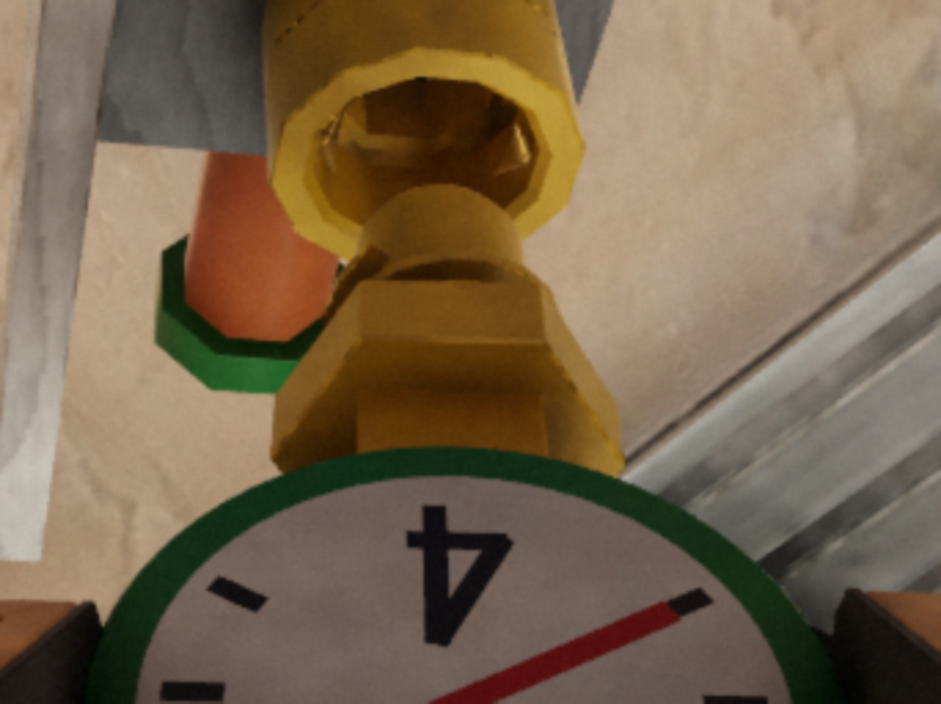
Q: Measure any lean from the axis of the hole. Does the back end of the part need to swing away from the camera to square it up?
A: Yes
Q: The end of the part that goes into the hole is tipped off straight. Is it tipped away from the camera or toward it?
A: away
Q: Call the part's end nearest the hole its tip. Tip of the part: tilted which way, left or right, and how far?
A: 3.2° to the right
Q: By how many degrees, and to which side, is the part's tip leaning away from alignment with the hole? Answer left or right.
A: 3.2 degrees, right
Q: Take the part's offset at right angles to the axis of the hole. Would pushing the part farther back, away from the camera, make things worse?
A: No
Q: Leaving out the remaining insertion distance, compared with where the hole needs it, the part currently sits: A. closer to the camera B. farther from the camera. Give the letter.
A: A
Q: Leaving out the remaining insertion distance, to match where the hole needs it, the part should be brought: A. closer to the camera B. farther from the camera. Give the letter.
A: B
